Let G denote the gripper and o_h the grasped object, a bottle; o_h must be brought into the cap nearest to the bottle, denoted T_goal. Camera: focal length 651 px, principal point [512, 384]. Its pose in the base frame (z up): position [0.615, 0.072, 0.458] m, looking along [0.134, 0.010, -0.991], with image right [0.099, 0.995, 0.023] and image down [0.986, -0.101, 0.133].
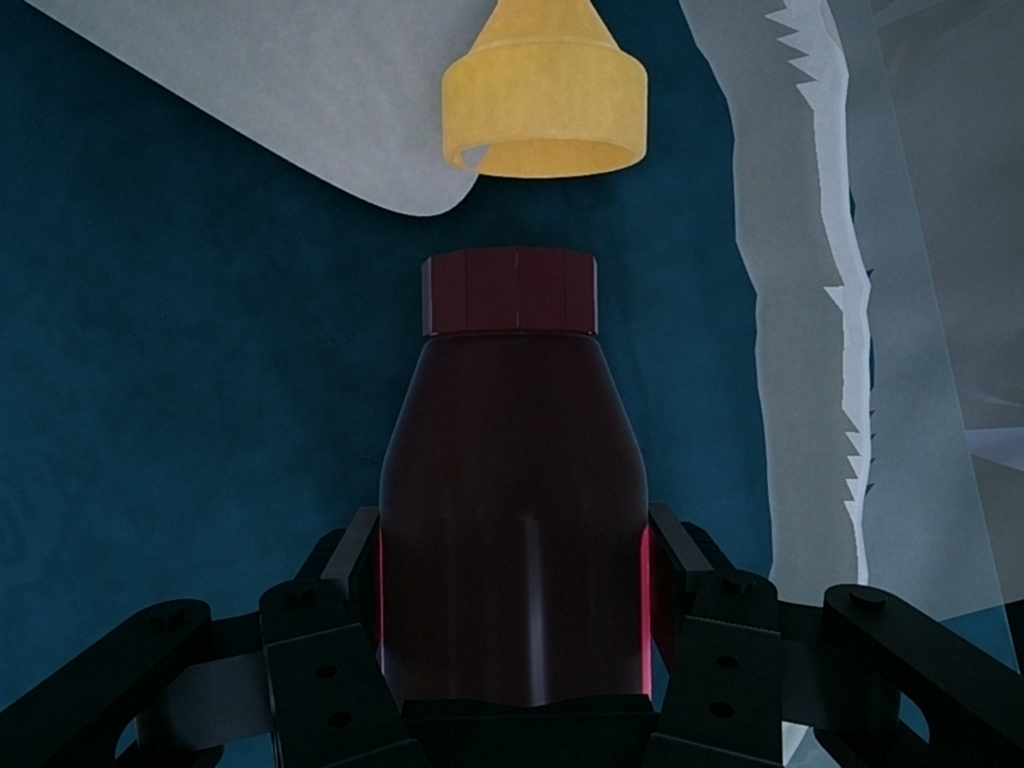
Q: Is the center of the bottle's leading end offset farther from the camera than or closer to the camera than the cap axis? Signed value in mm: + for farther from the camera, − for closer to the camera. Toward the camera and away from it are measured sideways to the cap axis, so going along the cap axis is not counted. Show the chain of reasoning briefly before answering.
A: Leading end at [509, 264], cap at [543, 160]
Gap along the axis ≈ 22.2 mm
Pushed straight in, it lands at [509, 156]
Its miss has a component of 4.4 px closer to the camera
Scale that way ≈ 1.0 px/mm
Offset = 4.4 / 1.0 = 4.4 mm
So: -4.4
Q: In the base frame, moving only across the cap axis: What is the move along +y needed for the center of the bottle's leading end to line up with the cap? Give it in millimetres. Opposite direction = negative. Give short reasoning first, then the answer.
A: Move right ≈ 7.4 mm, along [0.09, 0.99, 0.05]
Move farther from the camera ≈ 4.4 mm, along [0.01, 0.05, -1.00]
y: 7.4 × 0.99 + 4.4 × 0.05 = 7.5 mm
So: +7.5
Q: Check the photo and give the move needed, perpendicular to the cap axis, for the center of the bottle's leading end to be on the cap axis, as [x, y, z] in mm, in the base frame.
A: [0.7, 7.5, -4.0]
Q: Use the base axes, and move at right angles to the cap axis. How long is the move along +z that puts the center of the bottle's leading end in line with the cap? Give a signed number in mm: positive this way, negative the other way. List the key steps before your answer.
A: Move right ≈ 7.4 mm, along [0.09, 0.99, 0.05]
Move farther from the camera ≈ 4.4 mm, along [0.01, 0.05, -1.00]
z: 7.4 × 0.05 + 4.4 × -1.0 = -4.0 mm
So: -4.0
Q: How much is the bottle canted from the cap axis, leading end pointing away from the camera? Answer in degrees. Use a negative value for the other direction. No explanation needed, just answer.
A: +7
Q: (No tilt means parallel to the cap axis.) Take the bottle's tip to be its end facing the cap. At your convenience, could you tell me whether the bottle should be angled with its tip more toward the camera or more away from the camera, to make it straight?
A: Toward
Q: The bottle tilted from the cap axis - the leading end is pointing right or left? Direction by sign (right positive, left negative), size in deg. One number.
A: -1
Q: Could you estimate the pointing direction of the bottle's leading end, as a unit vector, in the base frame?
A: [-0.99, 0.09, -0.13]
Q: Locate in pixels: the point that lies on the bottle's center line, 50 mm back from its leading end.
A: [513, 499]
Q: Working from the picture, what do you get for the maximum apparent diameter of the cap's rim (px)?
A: 180 px
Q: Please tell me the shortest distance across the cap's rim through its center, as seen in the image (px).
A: 38 px
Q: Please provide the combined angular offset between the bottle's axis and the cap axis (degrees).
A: 7 deg
